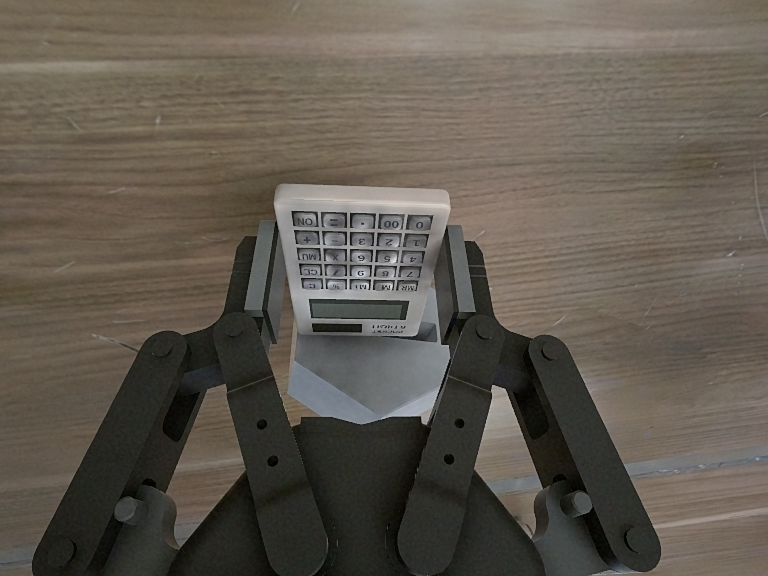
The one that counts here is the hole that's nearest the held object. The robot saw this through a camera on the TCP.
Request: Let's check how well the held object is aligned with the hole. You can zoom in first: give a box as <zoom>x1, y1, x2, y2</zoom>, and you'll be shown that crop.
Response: <zoom>240, 190, 530, 480</zoom>
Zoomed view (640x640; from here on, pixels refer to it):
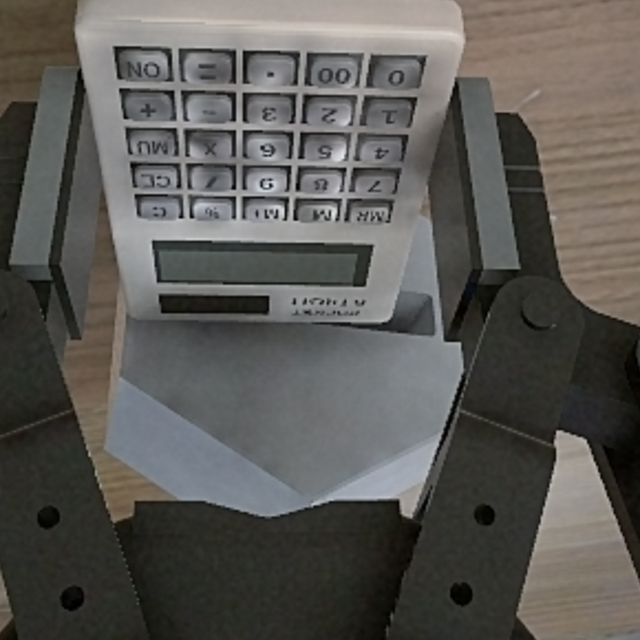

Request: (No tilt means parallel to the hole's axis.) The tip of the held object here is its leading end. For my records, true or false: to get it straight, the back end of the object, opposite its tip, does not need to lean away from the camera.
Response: False

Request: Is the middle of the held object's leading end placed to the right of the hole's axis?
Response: No

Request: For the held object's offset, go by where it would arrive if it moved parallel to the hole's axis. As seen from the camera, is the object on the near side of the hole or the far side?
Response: near

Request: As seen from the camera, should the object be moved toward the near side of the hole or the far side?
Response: far
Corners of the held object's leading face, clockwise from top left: (132, 288), (387, 292), (389, 324), (129, 321)

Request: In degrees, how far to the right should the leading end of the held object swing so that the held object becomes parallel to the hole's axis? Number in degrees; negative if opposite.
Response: -9.2

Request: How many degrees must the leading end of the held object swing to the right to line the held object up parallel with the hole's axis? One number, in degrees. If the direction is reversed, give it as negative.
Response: -9.2
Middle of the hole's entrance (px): (310, 300)
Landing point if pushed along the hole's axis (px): (255, 318)
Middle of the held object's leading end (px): (260, 306)
